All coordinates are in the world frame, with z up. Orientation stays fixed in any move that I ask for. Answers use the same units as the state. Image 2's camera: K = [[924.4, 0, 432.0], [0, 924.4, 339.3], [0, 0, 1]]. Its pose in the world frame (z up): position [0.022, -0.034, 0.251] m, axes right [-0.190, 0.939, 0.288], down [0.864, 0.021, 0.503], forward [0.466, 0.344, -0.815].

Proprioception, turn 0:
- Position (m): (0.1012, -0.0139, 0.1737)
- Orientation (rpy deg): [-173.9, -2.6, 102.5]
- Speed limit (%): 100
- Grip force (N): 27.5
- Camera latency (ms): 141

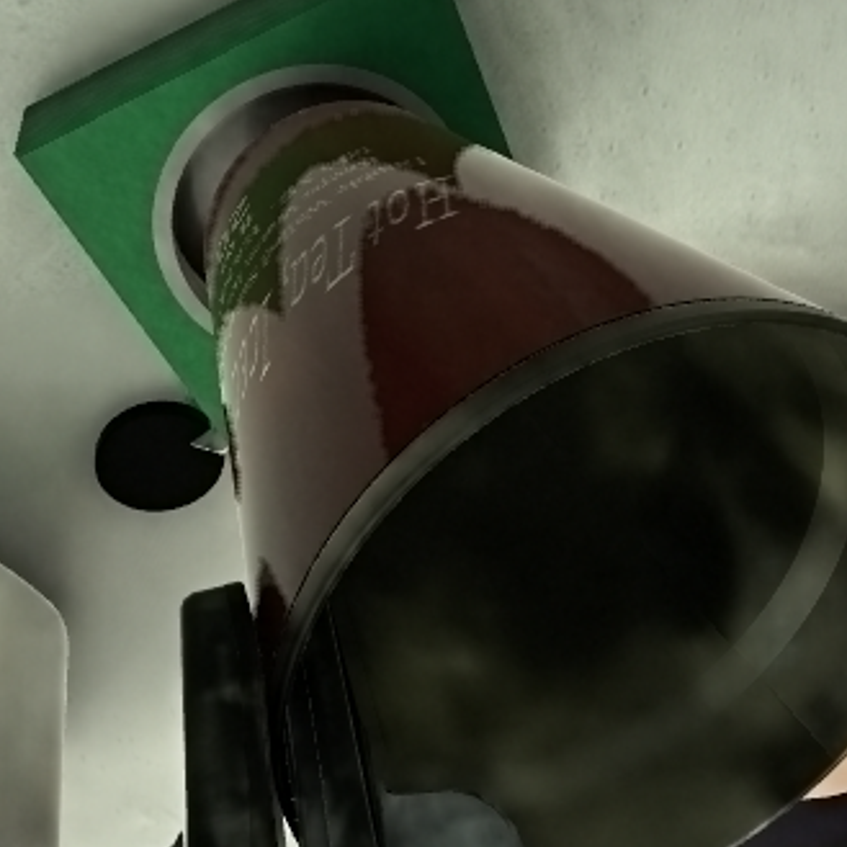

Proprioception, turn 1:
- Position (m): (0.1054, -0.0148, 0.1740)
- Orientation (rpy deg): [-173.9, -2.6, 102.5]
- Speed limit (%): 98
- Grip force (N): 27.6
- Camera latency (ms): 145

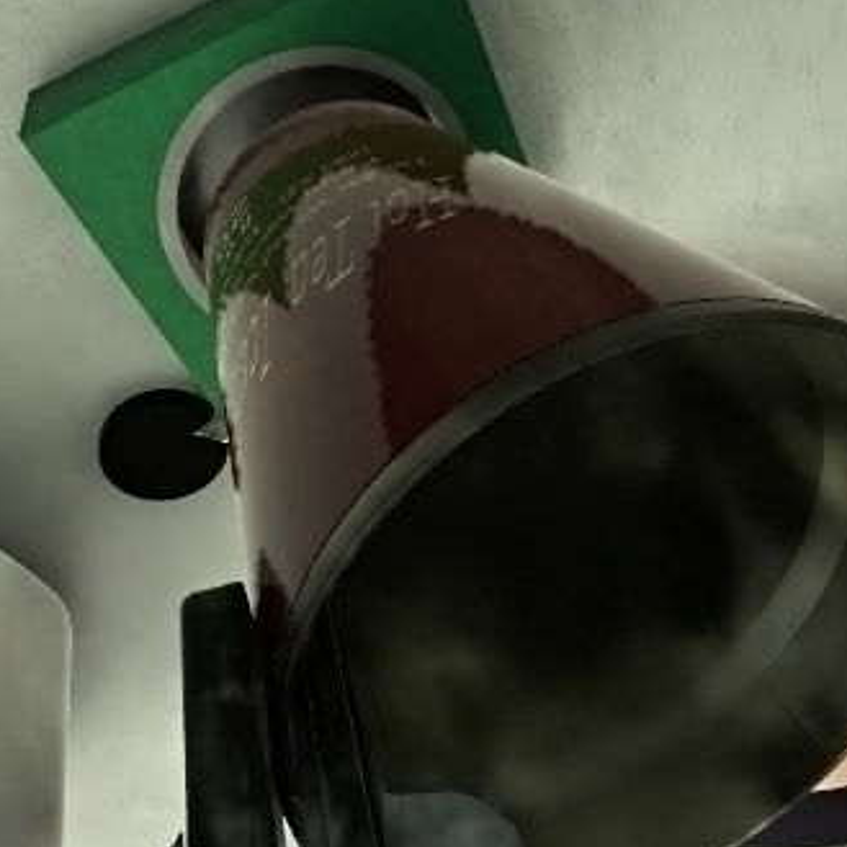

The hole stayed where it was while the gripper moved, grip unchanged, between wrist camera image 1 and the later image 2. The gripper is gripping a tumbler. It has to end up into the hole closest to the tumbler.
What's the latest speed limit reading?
98%
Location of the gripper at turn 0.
(0.1012, -0.0139, 0.1737)
